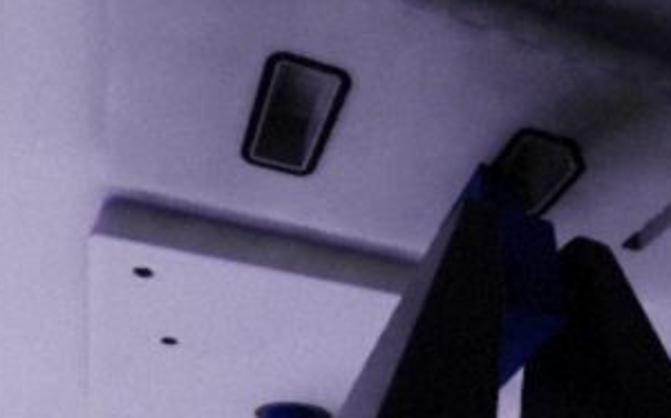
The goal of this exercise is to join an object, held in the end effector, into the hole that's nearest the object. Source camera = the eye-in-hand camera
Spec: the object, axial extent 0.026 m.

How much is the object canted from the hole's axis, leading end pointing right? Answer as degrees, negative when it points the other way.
+2
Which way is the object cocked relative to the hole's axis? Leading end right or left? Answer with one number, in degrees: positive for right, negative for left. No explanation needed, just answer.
+2
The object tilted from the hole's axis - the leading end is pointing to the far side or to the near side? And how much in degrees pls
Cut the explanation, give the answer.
Far side, 8 deg
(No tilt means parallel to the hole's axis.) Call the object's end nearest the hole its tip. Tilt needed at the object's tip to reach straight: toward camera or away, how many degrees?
Toward, 8°
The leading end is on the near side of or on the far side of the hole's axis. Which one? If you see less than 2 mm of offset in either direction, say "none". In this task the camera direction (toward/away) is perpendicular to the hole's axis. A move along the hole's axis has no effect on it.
Far side
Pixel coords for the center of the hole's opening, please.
(525, 183)
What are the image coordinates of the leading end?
(480, 205)
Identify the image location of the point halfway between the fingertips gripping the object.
(505, 233)
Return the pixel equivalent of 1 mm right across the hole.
6.4
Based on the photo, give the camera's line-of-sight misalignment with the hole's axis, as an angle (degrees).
51 deg
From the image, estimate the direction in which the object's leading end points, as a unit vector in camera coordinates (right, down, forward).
[0.06, -0.66, 0.75]
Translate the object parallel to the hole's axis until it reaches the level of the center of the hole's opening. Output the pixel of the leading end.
(480, 199)
